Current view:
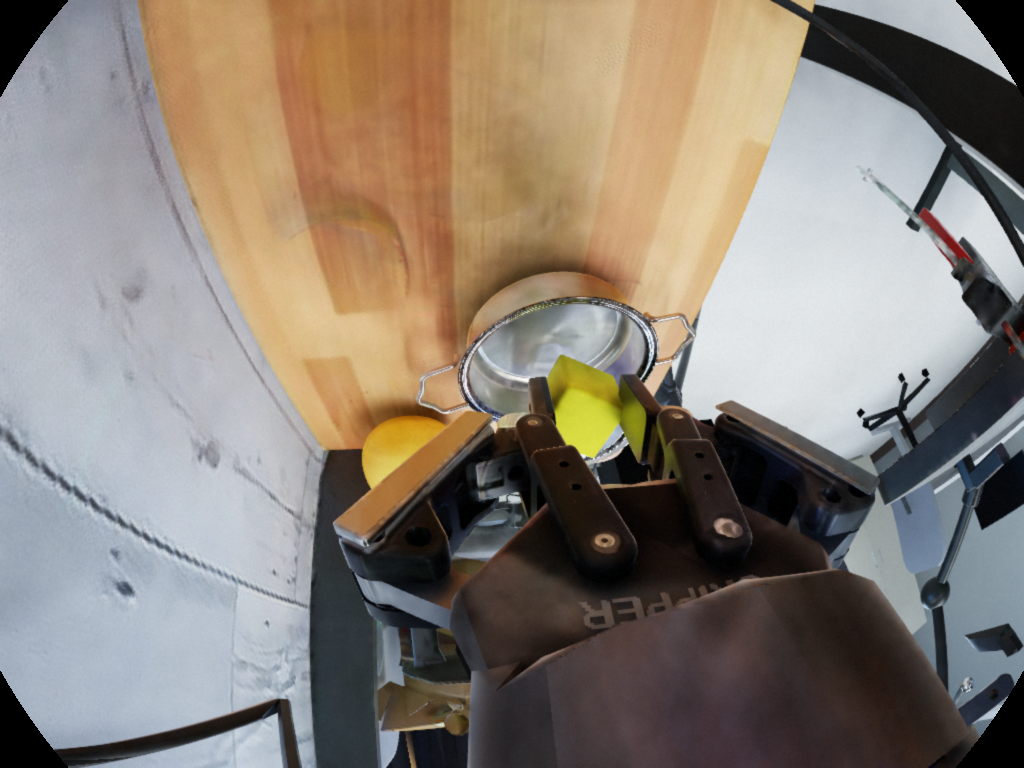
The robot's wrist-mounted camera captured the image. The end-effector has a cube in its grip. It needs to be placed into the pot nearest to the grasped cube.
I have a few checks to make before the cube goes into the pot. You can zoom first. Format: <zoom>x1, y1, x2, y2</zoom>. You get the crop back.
<zoom>340, 130, 760, 550</zoom>
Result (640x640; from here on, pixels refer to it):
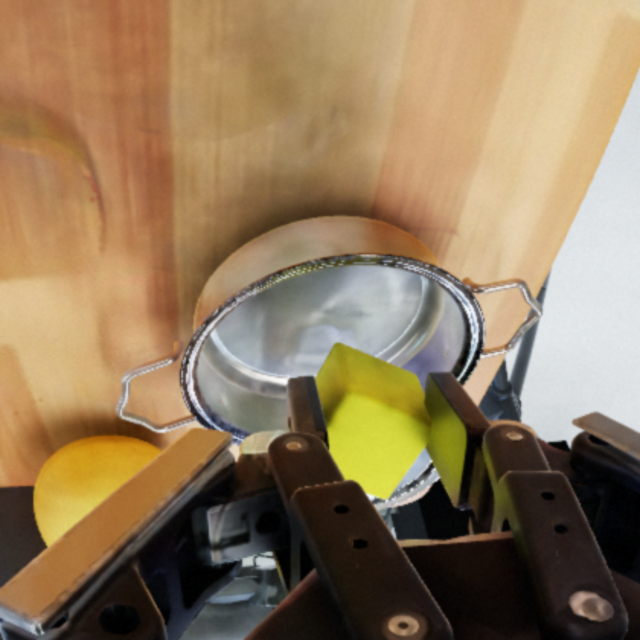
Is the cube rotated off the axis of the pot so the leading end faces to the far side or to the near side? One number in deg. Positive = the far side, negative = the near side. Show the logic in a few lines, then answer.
If it were straight, the cube would be seen about 56° from end-on
It's seen about 32° from end-on
Its tail end leans 56 - 32 = 24° to the near side, so its leading end points to the far side
=> 24
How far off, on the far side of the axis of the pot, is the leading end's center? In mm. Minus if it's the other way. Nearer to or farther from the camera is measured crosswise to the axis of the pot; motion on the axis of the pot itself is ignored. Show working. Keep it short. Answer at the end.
Leading end at (355, 394), pot at (337, 373)
Gap along the axis ≈ 10.0 mm
Pushed straight in, it lands at (348, 369)
Its miss has a component of 1.3 px to the near side
Scale that way ≈ 1.85 px/mm
Offset = 1.3 / 1.85 = 0.7 mm
=> -0.7
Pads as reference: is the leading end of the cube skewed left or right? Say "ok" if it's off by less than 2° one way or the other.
ok
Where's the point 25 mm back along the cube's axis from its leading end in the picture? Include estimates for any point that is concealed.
(367, 441)
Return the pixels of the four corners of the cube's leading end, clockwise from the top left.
(335, 338), (418, 373), (372, 444), (293, 414)
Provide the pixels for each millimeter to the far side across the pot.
1.8
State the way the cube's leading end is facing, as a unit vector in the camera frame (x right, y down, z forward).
[0.00, -0.51, 0.86]
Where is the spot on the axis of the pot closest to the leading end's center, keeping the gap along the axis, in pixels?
(343, 398)
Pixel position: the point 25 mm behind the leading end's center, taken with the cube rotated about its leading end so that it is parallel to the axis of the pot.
(373, 463)
